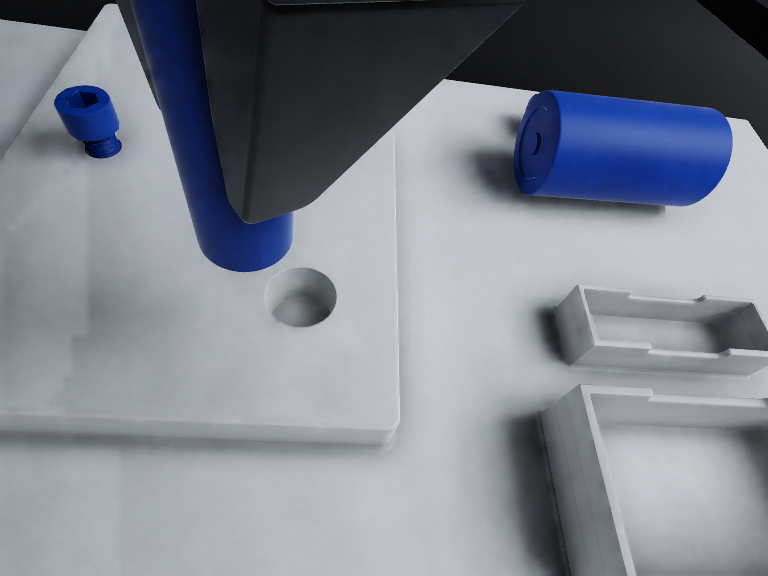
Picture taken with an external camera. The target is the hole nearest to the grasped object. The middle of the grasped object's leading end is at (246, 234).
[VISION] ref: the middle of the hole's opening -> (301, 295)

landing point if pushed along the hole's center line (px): (260, 318)

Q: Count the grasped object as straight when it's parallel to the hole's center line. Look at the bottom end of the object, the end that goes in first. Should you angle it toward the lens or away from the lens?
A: toward

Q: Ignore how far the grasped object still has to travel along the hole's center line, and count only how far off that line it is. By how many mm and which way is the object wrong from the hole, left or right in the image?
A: 9.7 mm left

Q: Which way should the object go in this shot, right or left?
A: It should go right.

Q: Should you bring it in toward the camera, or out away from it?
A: Out away from it

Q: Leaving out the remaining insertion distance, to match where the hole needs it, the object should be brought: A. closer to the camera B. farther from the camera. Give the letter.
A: B
